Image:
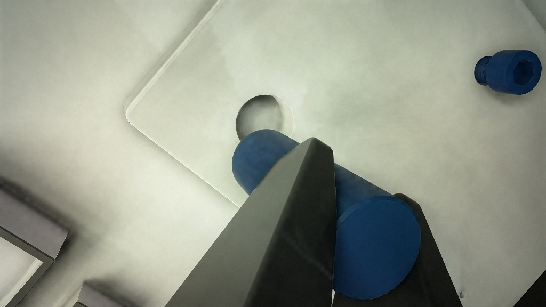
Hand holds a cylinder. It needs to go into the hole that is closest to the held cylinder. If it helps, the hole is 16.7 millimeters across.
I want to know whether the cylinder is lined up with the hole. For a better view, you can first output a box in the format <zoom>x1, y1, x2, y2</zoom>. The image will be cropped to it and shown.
<zoom>140, 60, 380, 300</zoom>
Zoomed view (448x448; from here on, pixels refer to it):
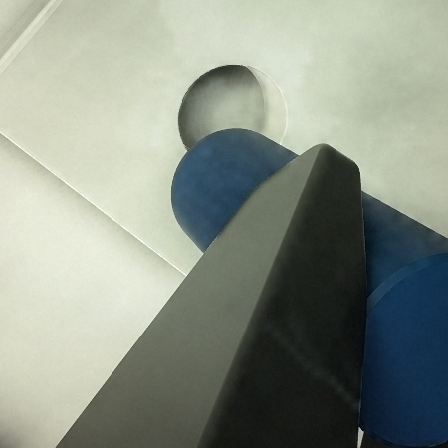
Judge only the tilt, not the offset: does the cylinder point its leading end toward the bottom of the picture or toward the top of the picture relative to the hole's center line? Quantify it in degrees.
Up, 1°
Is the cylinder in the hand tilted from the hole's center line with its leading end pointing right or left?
Left
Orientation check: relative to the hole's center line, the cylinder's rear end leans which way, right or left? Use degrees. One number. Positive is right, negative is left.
6
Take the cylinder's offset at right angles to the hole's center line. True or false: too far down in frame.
True
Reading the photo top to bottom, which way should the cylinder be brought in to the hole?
Toward the top
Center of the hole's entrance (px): (233, 119)
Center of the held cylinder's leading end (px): (230, 189)
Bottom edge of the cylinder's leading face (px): (230, 248)
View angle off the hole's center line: 16°
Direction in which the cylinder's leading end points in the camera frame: [-0.34, -0.24, 0.91]
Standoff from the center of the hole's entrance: 21.7 mm
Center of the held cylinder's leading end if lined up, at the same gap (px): (270, 147)
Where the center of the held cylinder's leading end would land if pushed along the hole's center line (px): (199, 154)
